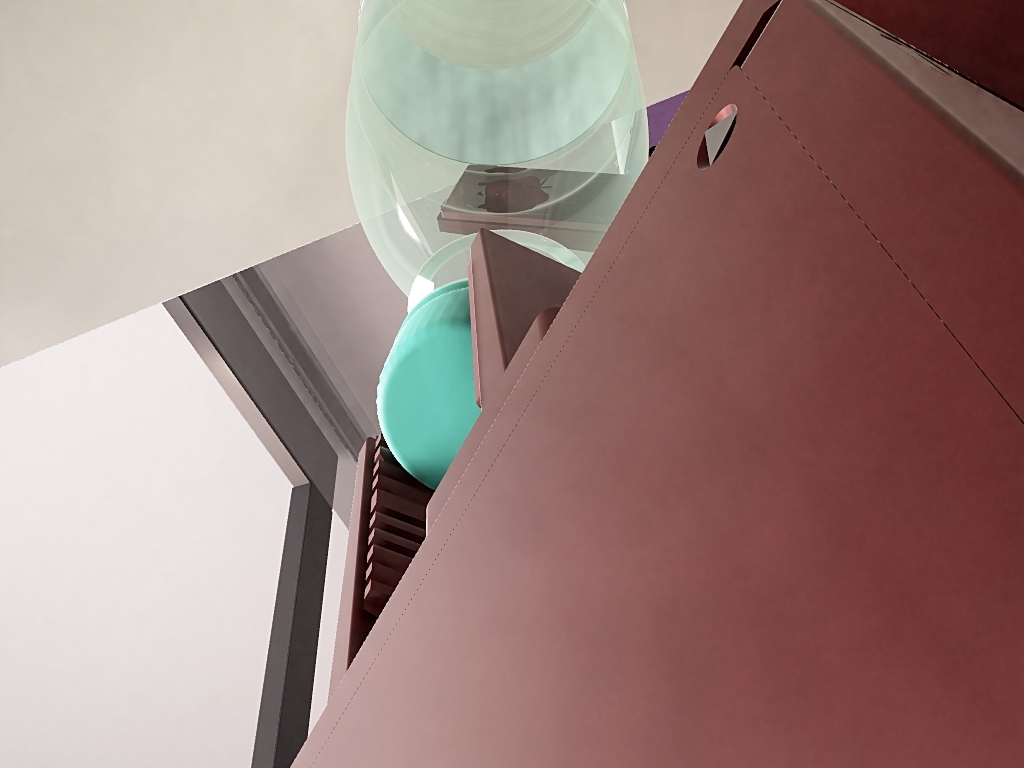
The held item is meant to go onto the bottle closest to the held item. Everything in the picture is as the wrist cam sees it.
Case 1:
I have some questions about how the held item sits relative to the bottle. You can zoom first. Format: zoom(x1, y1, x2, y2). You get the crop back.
zoom(300, 120, 680, 500)
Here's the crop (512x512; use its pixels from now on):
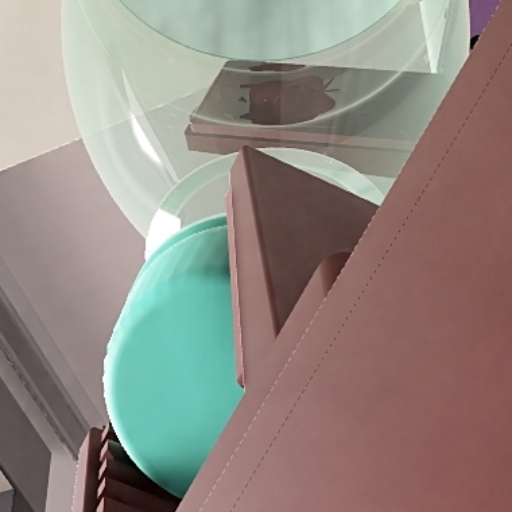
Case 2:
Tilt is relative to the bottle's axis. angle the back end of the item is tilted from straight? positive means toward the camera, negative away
+17°
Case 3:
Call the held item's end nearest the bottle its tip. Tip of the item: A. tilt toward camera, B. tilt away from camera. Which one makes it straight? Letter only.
A
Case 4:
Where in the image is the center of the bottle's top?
(273, 260)
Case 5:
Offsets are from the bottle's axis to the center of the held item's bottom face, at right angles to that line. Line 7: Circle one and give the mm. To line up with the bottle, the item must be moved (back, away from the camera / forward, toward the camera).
Back, away from the camera, 0.9 mm
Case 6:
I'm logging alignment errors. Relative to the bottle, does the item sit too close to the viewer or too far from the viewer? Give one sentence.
It sits too close to the viewer.
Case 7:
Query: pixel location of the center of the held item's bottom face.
(258, 336)
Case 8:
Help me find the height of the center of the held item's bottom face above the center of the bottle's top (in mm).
16.0
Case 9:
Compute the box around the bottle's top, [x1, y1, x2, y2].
[145, 155, 400, 355]
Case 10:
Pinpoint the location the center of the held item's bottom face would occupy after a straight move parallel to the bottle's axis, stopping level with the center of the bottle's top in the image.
(256, 255)
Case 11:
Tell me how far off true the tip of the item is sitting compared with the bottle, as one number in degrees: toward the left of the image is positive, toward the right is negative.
-8°
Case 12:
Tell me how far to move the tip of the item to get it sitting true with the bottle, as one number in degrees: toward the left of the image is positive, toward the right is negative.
8°
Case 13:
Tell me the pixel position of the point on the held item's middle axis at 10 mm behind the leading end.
(246, 372)
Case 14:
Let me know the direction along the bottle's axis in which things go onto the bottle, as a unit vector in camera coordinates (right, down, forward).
[-0.03, -0.67, 0.74]
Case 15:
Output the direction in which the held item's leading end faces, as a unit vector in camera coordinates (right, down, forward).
[0.12, -0.43, 0.90]
